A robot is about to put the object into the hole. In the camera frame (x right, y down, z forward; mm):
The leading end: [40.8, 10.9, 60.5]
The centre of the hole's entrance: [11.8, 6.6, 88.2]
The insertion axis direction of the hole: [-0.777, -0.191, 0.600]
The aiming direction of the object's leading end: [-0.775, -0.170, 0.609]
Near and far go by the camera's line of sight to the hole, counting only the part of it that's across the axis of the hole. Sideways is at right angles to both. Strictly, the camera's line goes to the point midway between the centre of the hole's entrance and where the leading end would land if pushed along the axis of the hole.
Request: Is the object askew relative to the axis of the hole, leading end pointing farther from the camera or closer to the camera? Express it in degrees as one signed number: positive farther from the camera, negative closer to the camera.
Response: 1

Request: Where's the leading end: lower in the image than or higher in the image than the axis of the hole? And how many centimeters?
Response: 0.26 cm higher

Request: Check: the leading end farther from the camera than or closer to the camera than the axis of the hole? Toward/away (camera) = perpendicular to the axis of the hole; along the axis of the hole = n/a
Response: closer

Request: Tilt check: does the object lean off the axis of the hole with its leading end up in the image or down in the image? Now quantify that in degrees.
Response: 1° down
